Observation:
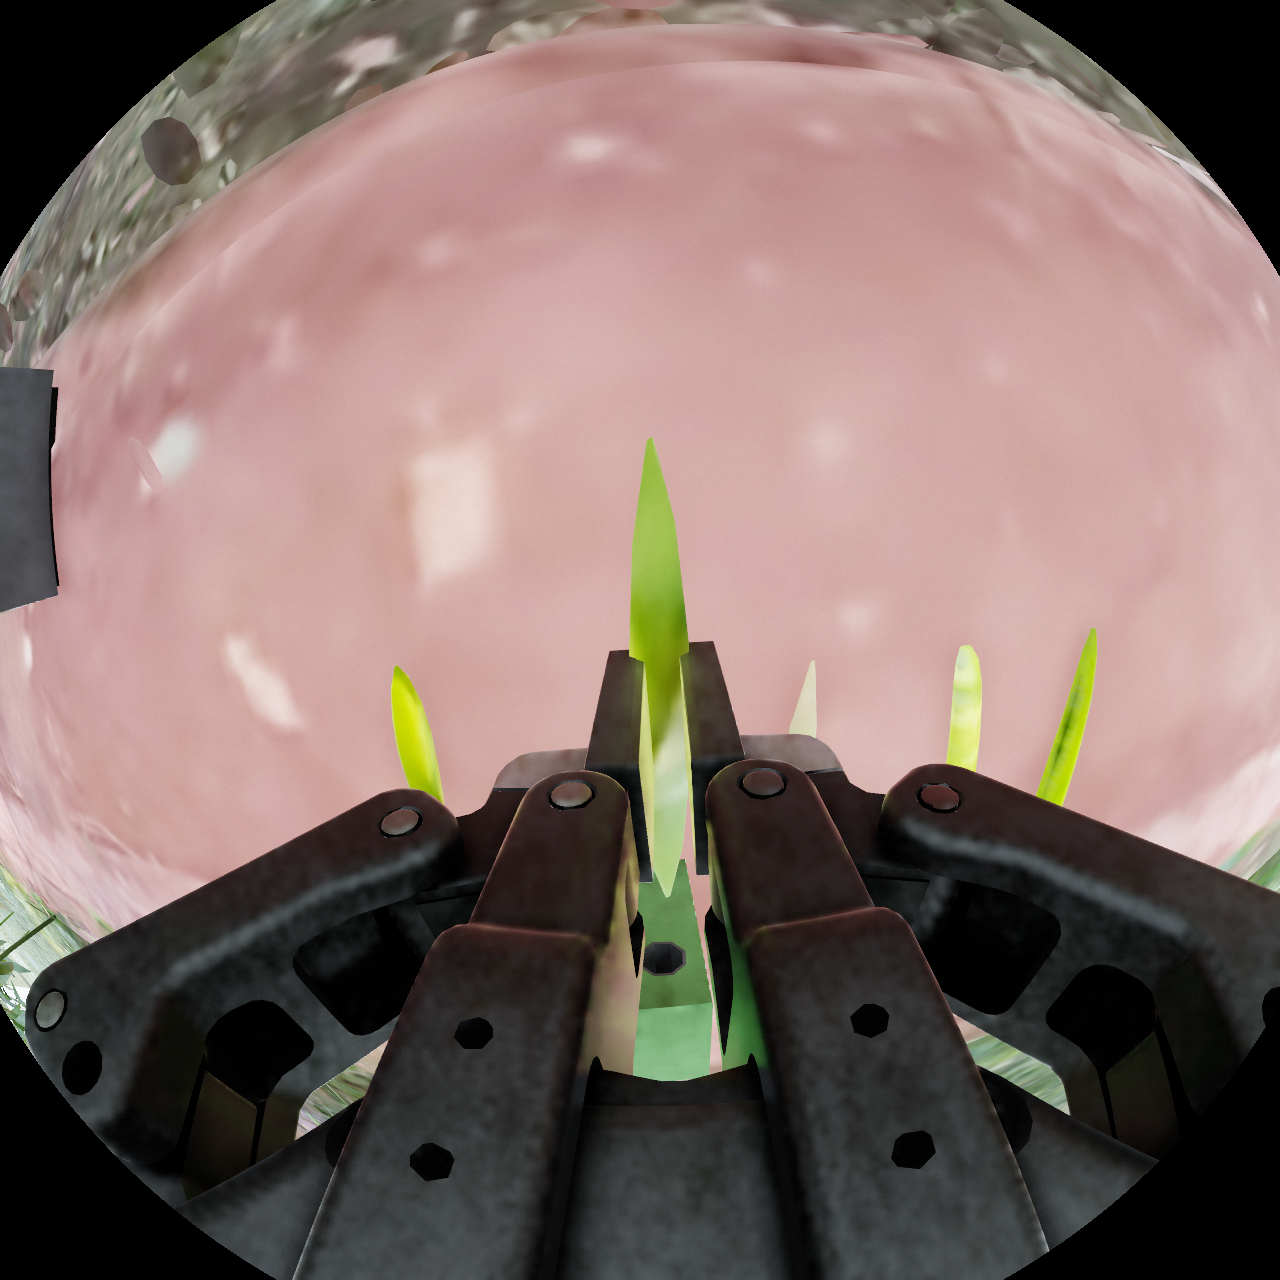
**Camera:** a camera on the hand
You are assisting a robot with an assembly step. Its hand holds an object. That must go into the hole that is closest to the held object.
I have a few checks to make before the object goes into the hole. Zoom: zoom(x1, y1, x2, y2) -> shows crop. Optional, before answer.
zoom(500, 810, 770, 1080)
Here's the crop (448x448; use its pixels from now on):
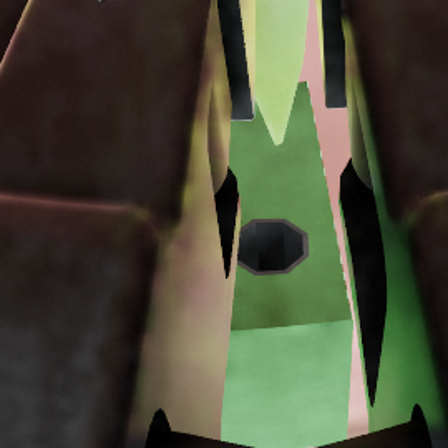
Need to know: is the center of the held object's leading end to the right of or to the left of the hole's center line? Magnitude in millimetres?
2 mm right
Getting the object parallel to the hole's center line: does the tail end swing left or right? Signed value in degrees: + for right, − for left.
-1
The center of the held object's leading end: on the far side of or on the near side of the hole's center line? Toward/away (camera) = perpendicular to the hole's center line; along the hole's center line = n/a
Near side
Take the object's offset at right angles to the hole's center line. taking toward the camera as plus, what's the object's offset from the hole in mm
+4 mm
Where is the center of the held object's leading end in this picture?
[277, 144]
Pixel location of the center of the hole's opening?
[268, 246]
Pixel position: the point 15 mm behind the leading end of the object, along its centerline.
[275, 64]
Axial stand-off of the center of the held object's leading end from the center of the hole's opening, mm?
27 mm
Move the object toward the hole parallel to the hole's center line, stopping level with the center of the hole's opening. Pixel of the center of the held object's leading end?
[283, 261]
